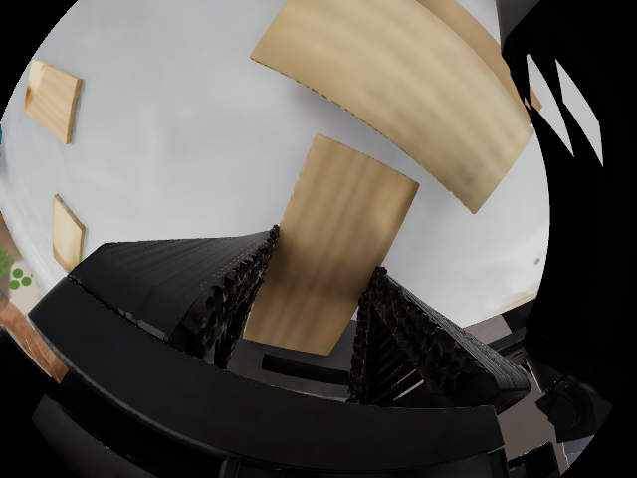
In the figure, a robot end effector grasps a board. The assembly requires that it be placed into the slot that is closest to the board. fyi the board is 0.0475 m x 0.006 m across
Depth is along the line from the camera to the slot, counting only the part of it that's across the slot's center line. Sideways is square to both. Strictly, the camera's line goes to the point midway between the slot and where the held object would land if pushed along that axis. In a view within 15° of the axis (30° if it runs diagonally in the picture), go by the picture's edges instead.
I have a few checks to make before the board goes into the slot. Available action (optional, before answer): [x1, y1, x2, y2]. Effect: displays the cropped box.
[120, 88, 510, 478]
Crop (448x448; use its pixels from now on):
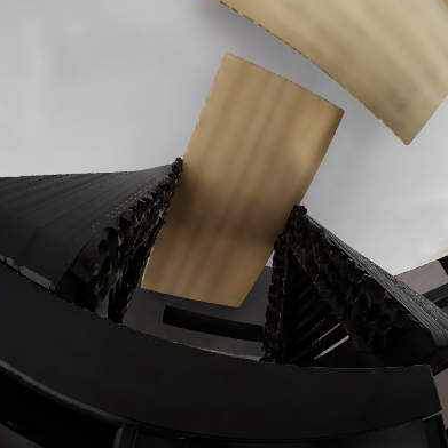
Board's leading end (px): (191, 295)
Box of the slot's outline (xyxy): [161, 304, 264, 342]
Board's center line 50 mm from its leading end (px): (234, 205)
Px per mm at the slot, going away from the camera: 1.7
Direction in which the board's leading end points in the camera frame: [-0.38, 0.88, 0.28]
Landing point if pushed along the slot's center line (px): (186, 304)
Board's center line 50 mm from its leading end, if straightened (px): (235, 223)
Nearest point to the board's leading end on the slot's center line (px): (223, 318)

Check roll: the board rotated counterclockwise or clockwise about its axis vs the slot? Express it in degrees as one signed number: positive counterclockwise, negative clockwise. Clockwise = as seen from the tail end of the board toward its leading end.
5

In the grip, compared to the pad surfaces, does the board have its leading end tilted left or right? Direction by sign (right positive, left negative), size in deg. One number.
0

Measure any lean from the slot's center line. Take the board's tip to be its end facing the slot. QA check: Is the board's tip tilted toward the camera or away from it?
The tip is tilted 12° toward the camera.

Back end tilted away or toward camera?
away

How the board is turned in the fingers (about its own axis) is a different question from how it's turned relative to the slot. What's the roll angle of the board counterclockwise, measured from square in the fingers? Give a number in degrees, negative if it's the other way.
9
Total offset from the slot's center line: 18.0 mm
